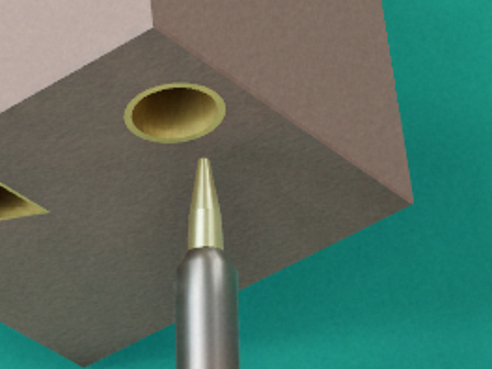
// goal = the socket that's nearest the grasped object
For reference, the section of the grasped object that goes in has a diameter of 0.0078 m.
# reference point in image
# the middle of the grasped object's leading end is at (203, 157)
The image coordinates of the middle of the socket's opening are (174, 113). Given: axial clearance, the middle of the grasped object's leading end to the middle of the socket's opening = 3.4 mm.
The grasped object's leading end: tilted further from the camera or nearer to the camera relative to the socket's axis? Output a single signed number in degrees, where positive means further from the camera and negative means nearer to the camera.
-6.0

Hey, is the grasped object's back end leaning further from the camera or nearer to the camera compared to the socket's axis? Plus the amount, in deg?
Further, 6.0 deg

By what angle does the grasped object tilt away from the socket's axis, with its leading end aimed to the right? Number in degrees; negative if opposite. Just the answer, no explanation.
4.8

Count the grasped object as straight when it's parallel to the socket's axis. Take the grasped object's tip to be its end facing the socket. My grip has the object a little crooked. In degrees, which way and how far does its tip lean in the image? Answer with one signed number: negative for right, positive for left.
-4.8°
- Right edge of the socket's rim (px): (218, 108)
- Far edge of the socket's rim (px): (177, 138)
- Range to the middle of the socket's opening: 37.5 cm
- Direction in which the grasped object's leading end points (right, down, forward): [-0.01, -0.88, 0.47]

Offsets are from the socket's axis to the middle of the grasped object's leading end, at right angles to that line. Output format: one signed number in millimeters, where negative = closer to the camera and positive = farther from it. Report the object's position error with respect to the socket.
5.4

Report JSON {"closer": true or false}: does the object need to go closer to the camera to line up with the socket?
{"closer": true}
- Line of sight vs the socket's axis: 54.4 deg
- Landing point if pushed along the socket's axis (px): (201, 135)
